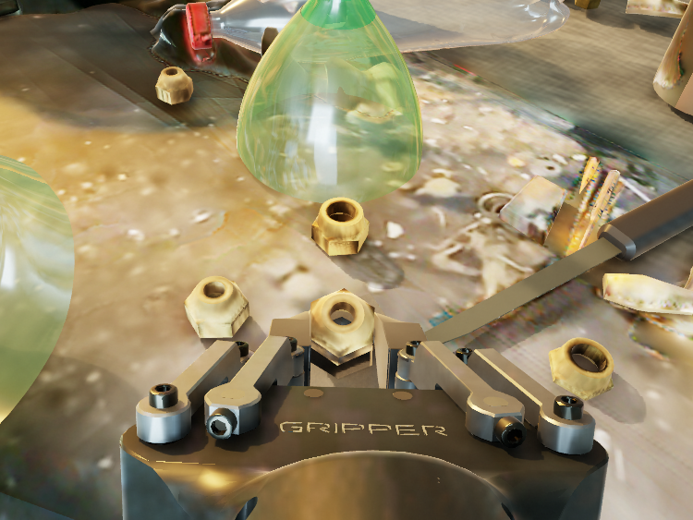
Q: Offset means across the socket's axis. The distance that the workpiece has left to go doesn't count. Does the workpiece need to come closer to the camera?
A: Yes.

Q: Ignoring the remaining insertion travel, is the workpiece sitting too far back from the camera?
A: Yes.

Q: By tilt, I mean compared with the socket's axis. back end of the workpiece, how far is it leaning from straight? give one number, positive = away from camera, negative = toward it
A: -16°
